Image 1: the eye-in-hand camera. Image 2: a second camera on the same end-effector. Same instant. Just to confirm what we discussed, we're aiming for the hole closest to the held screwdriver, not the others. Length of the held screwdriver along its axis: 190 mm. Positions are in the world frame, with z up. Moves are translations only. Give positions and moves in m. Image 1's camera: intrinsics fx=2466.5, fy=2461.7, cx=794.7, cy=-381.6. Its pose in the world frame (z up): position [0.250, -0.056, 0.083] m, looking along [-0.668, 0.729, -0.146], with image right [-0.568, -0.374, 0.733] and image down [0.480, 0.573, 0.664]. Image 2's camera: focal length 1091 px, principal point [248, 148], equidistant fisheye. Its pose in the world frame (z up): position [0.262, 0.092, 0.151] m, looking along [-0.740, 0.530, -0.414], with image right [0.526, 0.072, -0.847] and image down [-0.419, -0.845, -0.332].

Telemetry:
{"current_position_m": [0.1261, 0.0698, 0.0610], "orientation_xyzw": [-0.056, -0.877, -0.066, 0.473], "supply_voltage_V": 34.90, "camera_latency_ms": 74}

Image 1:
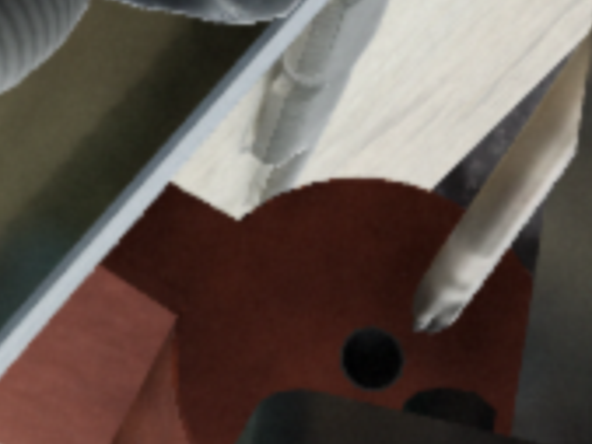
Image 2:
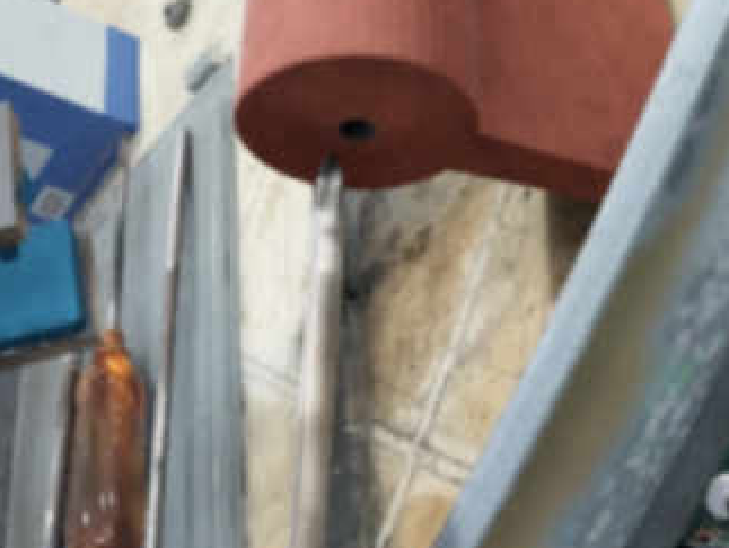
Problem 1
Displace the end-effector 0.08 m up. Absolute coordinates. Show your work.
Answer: Now at [0.1261, 0.0698, 0.0610]
Move by [0.0000, 0.0000, 0.0800]
x: 0.1261 + 0.0000 = 0.1261
y: 0.0698 + 0.0000 = 0.0698
z: 0.0610 + 0.0800 = 0.1410
Answer: [0.1261, 0.0698, 0.1410]
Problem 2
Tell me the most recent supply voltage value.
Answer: 34.90 V
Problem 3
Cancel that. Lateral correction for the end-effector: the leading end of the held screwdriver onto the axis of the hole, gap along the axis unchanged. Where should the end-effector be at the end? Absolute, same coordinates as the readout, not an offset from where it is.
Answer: [0.1308, 0.0698, 0.0597]
